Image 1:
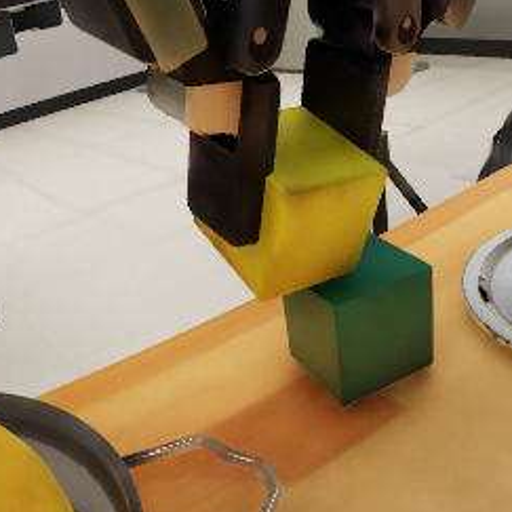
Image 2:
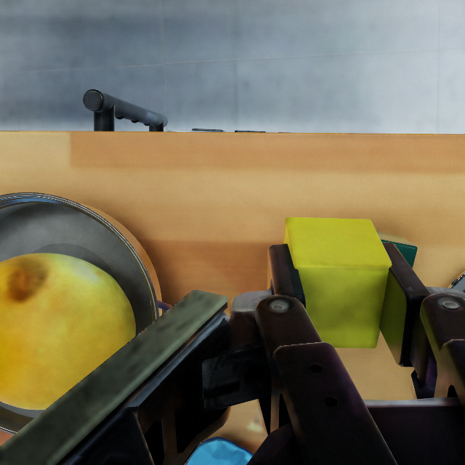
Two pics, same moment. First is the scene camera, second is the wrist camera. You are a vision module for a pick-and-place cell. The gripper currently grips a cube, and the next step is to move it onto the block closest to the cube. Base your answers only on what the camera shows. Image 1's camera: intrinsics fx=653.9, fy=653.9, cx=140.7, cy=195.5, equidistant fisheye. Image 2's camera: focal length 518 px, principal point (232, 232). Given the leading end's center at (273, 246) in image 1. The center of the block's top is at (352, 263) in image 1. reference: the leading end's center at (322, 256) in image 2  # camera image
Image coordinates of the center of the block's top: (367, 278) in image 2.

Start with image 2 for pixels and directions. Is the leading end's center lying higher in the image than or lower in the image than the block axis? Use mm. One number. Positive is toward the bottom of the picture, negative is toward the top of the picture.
-9

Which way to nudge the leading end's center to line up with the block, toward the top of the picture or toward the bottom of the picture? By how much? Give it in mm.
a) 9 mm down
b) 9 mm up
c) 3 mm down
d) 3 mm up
a

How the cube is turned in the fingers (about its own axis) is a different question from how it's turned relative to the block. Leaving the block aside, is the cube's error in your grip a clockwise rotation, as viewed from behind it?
Yes

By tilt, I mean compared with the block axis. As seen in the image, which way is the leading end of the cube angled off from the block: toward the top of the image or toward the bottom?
top

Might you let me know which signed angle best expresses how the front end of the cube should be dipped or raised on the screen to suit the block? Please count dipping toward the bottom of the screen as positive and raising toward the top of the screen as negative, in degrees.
+23°

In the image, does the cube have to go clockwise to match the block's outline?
Yes.

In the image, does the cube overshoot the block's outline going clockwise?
No.

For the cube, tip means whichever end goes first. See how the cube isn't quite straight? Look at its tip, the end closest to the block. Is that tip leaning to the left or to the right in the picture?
Left

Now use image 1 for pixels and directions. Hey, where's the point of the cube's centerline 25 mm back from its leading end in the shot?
(295, 160)

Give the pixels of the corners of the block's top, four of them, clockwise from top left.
(274, 261), (366, 228), (435, 265), (334, 306)

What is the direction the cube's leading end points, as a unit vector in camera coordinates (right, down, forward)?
[-0.08, 0.81, 0.58]

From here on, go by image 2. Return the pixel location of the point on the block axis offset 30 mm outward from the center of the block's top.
(383, 300)

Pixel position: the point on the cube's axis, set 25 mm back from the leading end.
(335, 301)

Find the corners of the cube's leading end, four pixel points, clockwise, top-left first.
(285, 215), (371, 218), (356, 293), (277, 291)

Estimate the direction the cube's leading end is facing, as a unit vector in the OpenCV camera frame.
[-0.01, -0.51, 0.86]

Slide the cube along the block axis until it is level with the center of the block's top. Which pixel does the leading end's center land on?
(320, 251)

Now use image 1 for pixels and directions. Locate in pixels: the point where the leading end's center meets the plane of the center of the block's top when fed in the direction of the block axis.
(277, 278)
